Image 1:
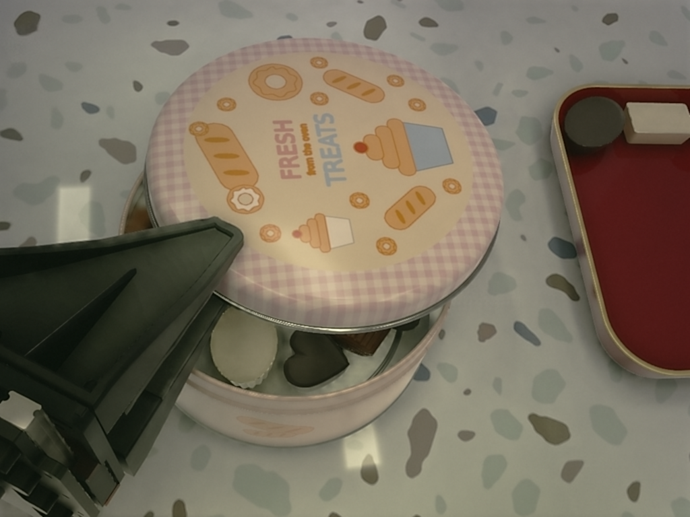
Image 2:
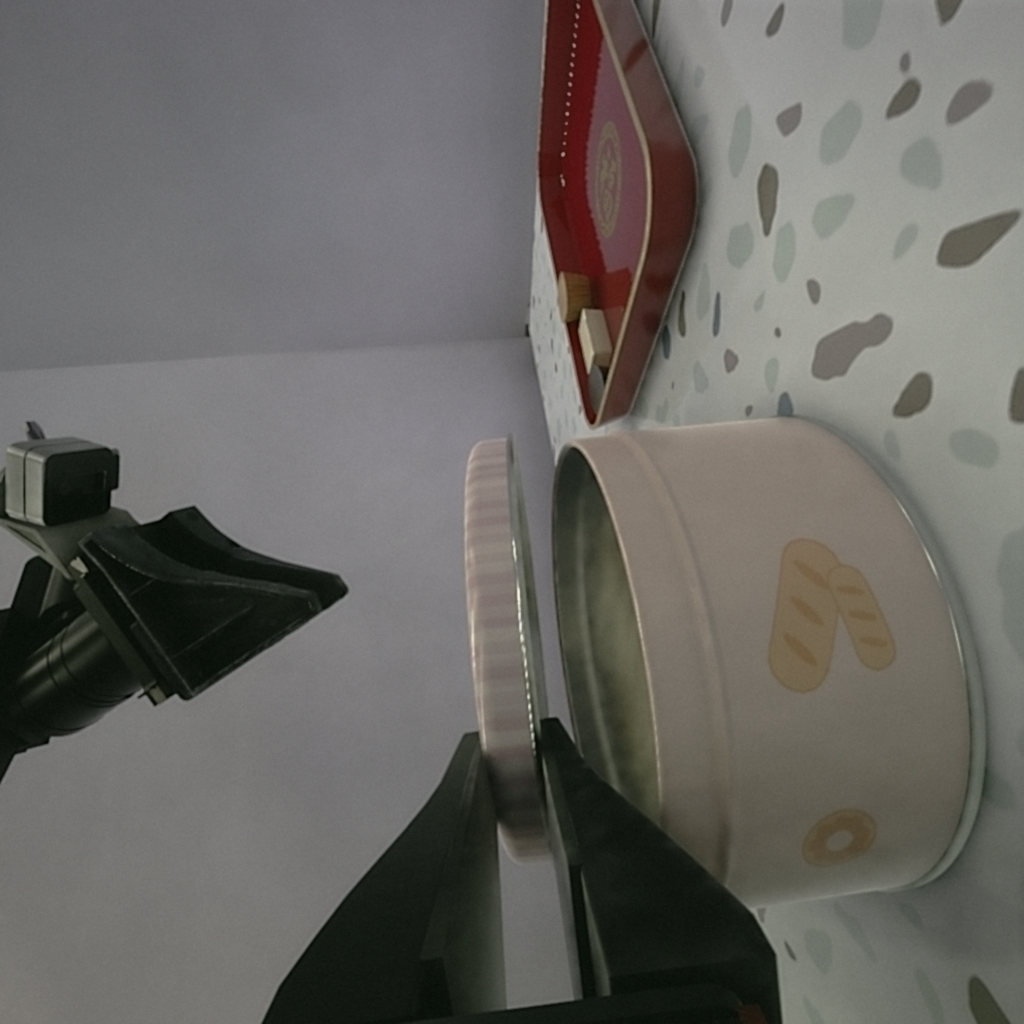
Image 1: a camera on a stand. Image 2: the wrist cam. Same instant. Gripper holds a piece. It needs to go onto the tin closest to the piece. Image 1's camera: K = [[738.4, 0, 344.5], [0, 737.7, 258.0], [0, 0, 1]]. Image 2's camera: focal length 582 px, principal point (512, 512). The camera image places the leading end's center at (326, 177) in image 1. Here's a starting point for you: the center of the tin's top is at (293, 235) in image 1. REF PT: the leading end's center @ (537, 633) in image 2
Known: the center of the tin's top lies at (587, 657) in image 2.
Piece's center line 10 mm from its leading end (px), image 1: (330, 160)
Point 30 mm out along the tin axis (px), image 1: (296, 193)
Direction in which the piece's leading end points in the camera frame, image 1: [-0.14, 0.56, 0.82]
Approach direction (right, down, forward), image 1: [-0.11, 0.46, 0.88]
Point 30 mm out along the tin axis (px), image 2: (490, 669)
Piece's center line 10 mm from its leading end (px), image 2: (508, 636)
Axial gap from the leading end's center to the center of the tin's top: 12.5 mm
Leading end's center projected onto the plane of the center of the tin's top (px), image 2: (573, 629)
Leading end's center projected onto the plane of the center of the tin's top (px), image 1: (324, 194)

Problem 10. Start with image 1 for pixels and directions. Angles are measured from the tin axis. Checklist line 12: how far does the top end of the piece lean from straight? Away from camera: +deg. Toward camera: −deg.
7°

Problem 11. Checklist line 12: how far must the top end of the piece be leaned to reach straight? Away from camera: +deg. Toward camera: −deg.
-7°

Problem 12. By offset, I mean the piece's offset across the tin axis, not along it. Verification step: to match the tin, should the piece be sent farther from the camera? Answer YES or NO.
NO

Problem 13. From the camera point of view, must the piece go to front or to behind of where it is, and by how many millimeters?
To front, 20.4 mm

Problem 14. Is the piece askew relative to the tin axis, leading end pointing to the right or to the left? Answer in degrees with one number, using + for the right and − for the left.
-1
